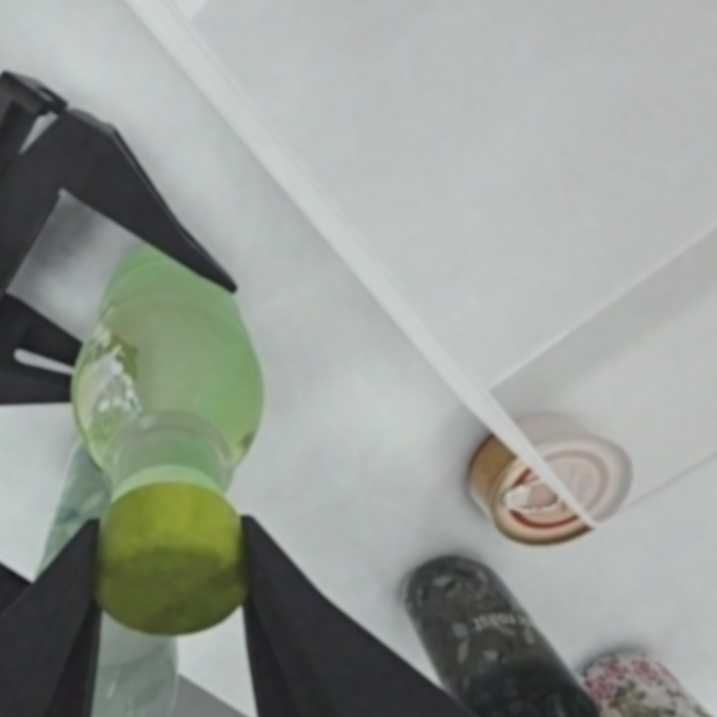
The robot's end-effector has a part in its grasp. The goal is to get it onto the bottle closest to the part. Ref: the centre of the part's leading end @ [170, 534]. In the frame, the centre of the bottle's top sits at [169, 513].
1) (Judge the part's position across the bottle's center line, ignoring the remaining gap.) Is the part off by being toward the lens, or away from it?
Away from the lens, 1.7 mm.

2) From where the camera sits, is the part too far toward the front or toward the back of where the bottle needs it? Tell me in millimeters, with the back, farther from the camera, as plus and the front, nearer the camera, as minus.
+1.7 mm

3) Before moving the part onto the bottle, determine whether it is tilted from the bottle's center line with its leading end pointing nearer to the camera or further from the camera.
Nearer

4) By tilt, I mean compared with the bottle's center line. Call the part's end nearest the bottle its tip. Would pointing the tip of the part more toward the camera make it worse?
Yes
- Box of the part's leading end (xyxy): [99, 481, 241, 579]
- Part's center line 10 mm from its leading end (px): [170, 576]
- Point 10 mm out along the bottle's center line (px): [169, 548]
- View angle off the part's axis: 50 deg
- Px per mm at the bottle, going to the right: 4.6
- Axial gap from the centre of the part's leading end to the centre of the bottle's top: 4.3 mm
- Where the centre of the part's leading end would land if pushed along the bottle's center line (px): [170, 519]
